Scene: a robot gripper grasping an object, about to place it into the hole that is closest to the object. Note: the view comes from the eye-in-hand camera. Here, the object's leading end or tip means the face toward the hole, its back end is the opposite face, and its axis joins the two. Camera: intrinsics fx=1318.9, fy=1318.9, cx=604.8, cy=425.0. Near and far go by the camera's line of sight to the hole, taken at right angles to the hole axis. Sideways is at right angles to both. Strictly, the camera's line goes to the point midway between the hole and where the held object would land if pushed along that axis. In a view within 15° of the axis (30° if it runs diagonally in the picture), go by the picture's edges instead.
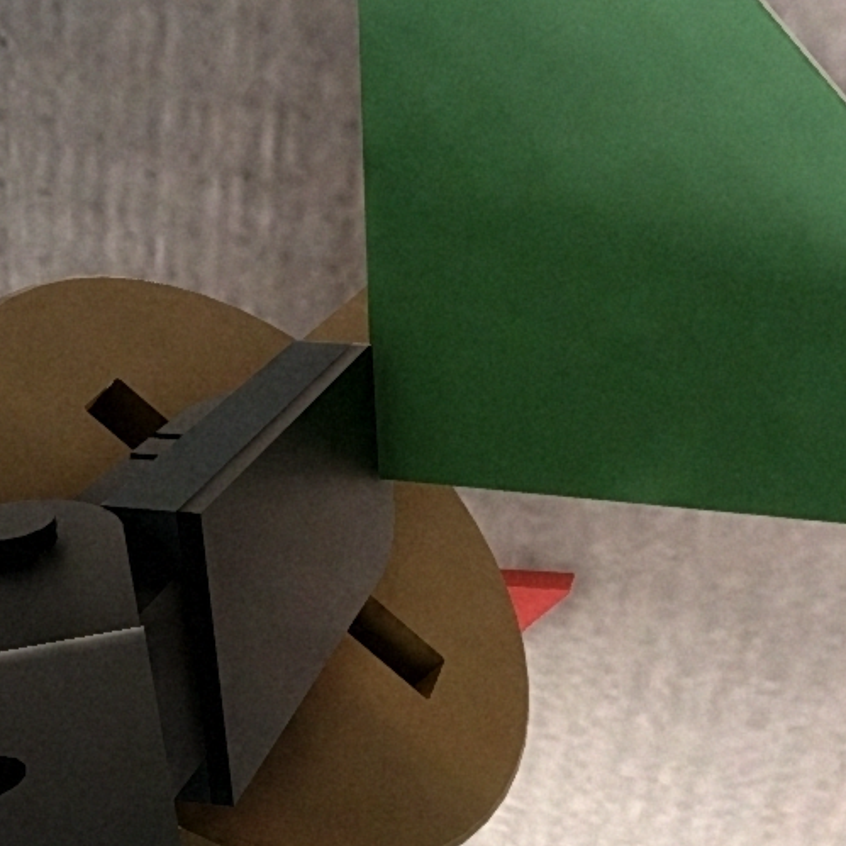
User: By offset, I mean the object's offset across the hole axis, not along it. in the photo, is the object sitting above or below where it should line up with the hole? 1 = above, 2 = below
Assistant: 2
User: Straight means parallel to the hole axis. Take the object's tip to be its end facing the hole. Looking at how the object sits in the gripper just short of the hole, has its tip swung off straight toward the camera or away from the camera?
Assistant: Its tip has swung 3° toward the camera.
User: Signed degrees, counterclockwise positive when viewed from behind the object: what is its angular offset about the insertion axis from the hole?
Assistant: -4
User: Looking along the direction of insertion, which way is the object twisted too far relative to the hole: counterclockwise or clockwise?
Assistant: clockwise
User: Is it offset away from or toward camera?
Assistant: Toward
